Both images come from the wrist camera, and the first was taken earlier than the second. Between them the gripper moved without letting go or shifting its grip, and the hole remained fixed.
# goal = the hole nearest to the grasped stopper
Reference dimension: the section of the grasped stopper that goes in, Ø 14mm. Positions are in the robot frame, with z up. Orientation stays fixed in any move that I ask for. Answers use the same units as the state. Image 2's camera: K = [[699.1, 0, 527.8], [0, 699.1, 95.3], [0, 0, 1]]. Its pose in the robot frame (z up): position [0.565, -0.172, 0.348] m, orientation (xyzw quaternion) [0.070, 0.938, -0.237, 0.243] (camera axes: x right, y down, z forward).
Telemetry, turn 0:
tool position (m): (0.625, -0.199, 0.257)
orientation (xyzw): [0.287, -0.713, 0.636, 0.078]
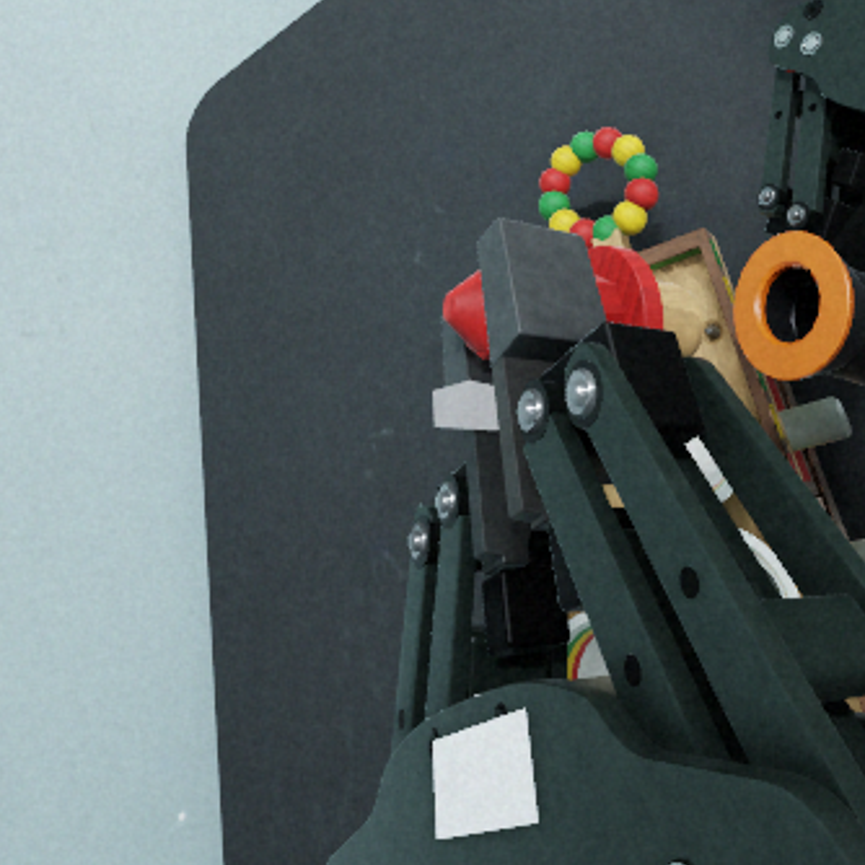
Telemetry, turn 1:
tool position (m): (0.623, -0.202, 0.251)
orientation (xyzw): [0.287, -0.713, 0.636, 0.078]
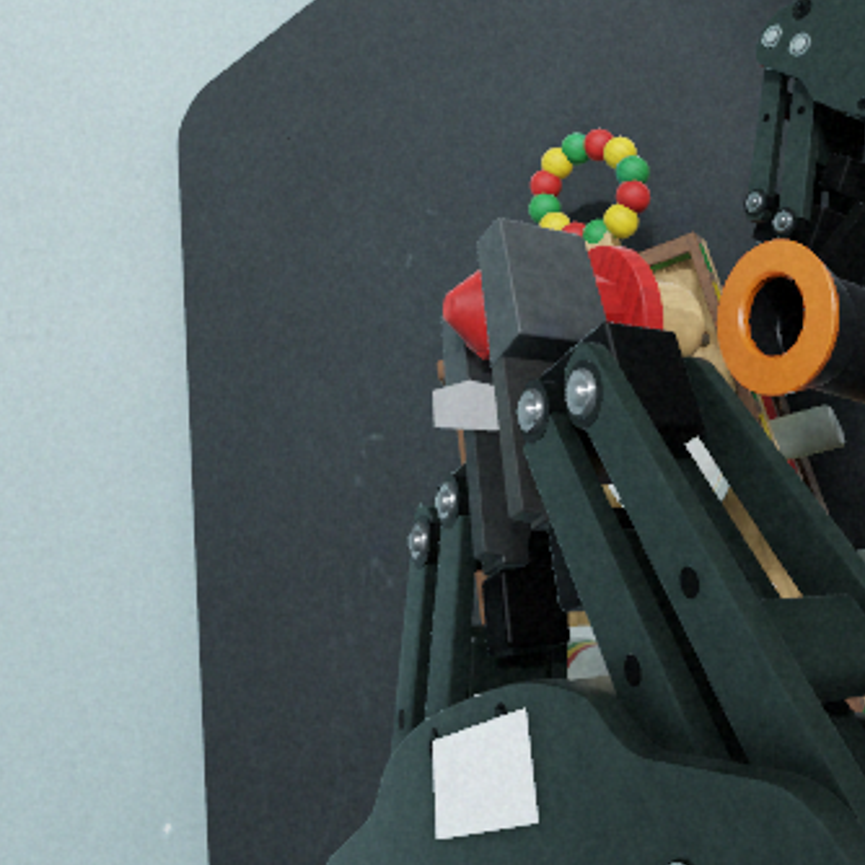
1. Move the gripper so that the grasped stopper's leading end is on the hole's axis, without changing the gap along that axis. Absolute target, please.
(0.617, -0.206, 0.254)
